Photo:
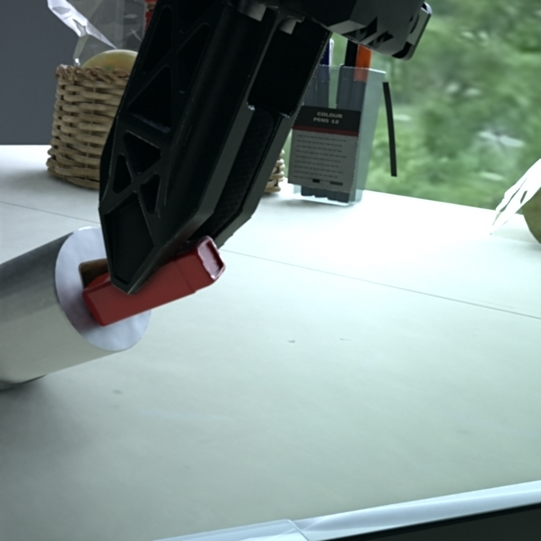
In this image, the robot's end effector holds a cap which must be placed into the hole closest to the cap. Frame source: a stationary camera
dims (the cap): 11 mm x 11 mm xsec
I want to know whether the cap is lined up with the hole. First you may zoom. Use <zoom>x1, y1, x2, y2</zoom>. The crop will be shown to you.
<zoom>20, 200, 230, 410</zoom>
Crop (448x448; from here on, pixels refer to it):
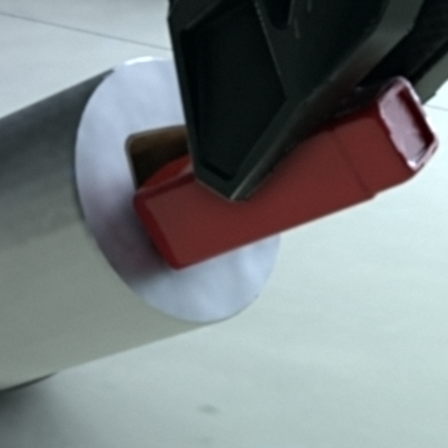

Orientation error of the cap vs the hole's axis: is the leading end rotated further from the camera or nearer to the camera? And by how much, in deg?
6° nearer

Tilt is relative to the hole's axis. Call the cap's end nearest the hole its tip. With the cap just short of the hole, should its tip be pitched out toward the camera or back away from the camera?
Back away from the camera

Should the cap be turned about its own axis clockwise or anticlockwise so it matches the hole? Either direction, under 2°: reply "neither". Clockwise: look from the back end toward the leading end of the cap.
clockwise

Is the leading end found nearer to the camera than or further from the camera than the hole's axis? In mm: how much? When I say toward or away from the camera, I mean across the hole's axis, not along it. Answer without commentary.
4.8 mm nearer

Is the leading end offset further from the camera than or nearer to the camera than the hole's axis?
nearer

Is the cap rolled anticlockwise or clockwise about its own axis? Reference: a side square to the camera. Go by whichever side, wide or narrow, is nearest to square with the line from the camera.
anticlockwise

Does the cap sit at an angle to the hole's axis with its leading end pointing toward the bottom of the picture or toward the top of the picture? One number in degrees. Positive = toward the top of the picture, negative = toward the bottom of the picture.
-1
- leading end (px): (172,216)
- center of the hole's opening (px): (184,188)
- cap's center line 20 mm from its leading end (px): (303,166)
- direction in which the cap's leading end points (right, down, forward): [-0.84, 0.31, 0.45]
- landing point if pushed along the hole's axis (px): (165,219)
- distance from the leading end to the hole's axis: 5.5 mm
